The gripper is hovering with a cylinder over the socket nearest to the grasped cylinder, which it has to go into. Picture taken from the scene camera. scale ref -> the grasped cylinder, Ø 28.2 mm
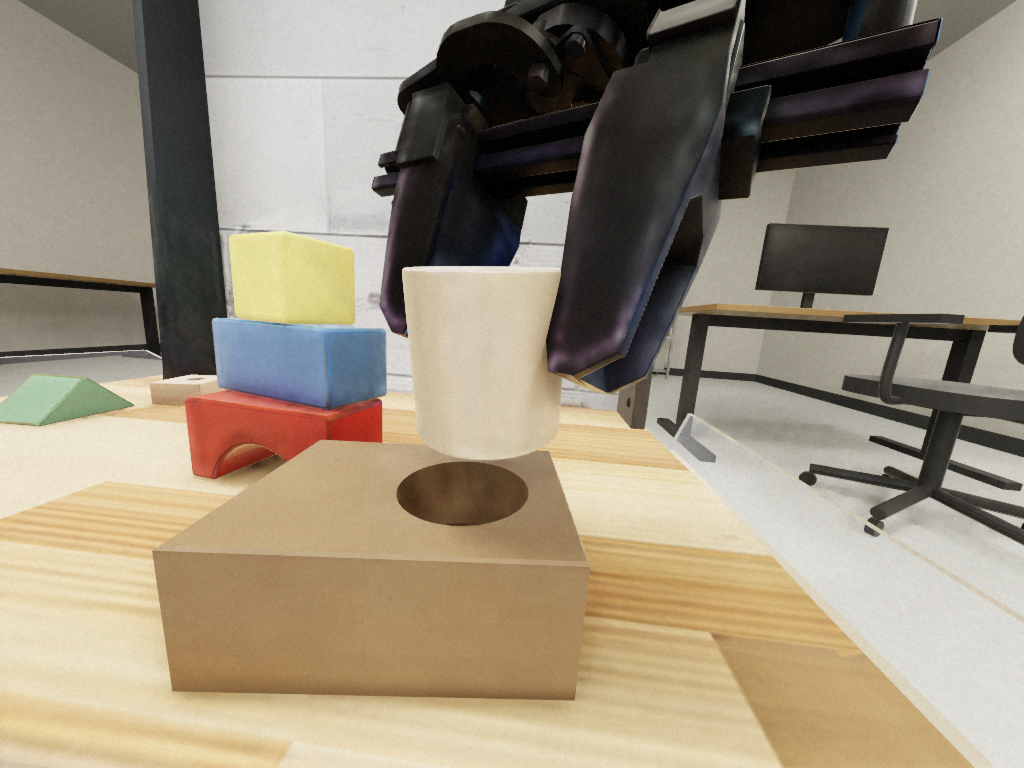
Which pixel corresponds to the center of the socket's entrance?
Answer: (464, 487)
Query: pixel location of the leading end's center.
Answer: (489, 423)
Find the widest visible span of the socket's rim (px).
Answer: 132 px
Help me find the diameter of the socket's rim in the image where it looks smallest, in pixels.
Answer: 64 px
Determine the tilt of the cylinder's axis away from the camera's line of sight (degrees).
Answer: 64°
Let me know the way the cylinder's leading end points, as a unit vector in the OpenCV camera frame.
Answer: [-0.01, 0.94, 0.34]
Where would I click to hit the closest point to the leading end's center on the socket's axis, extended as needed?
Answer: (467, 415)
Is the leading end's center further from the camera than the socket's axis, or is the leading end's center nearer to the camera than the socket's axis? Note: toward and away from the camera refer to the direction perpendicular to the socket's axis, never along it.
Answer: nearer
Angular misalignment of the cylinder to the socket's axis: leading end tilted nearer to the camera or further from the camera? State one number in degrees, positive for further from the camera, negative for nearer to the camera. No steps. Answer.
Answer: 9
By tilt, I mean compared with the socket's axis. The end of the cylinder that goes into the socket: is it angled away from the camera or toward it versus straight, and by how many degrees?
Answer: Away from the camera, 9°
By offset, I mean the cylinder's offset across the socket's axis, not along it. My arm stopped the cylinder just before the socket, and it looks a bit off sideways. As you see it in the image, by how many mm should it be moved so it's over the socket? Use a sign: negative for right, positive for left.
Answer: +4.6 mm
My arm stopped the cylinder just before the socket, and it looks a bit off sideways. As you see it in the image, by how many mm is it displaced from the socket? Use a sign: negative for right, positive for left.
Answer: -4.6 mm
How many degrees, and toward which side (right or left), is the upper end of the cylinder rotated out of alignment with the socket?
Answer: 4° to the left
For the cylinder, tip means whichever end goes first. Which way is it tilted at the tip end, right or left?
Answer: right
